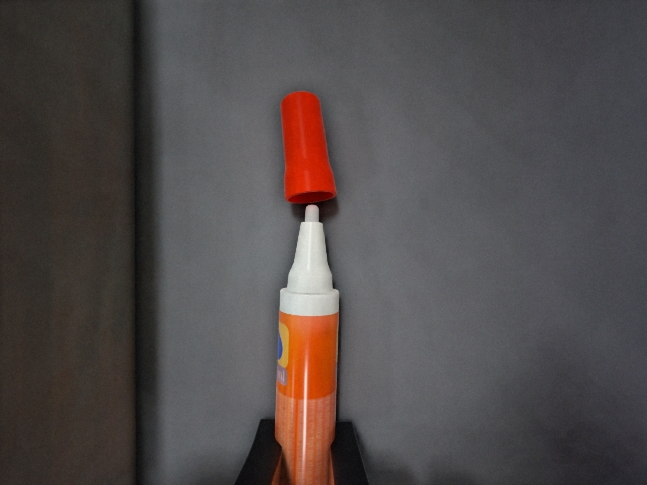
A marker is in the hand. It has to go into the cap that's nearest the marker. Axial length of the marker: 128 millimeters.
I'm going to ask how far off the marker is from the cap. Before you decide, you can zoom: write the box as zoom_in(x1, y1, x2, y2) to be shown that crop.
zoom_in(260, 160, 420, 320)
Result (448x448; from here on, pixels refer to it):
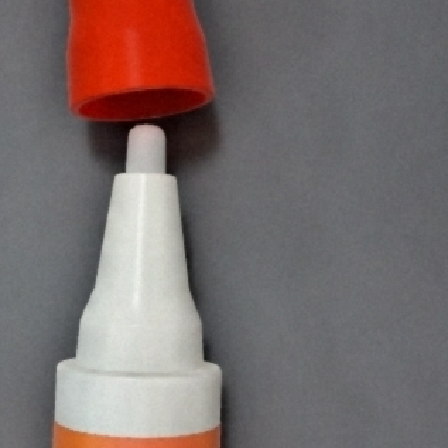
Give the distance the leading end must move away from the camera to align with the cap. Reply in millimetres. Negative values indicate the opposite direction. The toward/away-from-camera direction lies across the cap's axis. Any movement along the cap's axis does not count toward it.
+0.2
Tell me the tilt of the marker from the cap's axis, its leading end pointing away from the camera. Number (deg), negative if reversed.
+1
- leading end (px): (147, 125)
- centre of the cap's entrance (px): (142, 104)
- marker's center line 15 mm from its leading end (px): (142, 277)
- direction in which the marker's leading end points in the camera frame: [0.03, -1.00, 0.05]
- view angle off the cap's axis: 78°
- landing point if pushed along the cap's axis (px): (144, 104)
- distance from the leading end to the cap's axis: 0.3 mm
